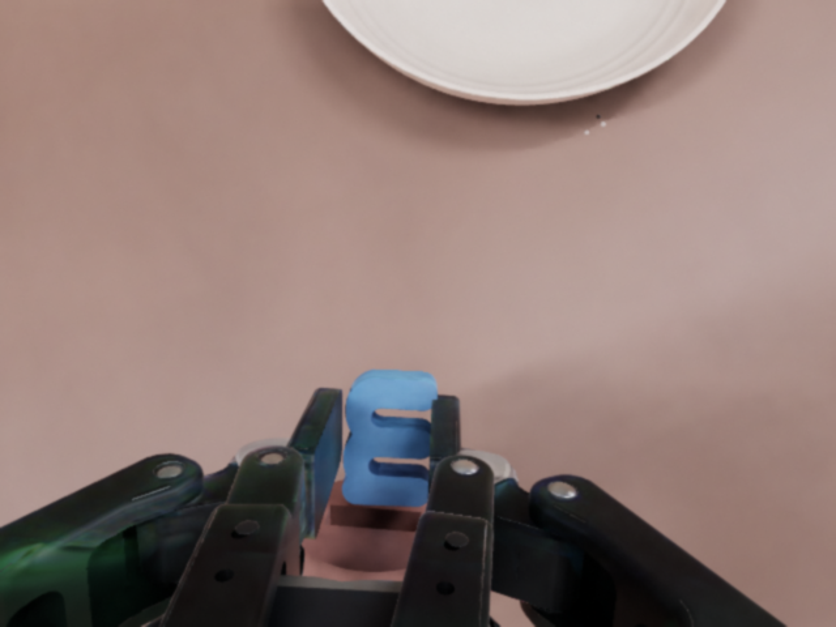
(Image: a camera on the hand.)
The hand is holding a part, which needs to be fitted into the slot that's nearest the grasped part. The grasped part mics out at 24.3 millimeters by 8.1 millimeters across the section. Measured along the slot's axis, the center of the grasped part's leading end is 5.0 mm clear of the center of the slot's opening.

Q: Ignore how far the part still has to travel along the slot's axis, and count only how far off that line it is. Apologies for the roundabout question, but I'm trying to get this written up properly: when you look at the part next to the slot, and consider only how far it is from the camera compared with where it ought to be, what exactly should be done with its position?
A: Move it closer to the camera
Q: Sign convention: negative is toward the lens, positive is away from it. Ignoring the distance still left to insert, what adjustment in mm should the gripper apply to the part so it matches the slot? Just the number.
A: -1.5
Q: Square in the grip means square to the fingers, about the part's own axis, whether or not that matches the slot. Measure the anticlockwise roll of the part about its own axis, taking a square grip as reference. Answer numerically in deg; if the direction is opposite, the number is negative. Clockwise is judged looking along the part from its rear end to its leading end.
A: 1
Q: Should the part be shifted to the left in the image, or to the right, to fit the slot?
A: It should be shifted to the left.
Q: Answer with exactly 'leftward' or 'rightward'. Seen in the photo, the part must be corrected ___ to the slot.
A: leftward
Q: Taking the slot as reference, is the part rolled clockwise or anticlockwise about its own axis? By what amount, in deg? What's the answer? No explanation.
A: 2° anticlockwise
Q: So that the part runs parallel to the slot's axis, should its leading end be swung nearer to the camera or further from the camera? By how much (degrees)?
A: 1° further
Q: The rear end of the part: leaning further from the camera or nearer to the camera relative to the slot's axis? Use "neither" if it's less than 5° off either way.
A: neither
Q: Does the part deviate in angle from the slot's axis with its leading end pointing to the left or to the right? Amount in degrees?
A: 0°
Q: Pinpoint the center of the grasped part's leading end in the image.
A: (385,499)
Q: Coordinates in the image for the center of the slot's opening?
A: (373,518)
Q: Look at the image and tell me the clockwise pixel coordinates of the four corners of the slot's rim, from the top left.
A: (330,504), (421,512), (419,532), (323,524)
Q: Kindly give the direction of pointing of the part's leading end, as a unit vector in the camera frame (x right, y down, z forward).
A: [-0.07, 0.98, 0.21]
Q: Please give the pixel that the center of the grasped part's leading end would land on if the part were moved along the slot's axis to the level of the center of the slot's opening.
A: (384,515)
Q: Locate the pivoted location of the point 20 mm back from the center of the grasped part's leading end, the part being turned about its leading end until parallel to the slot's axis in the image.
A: (389,432)
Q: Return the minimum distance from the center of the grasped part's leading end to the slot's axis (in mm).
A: 3.3
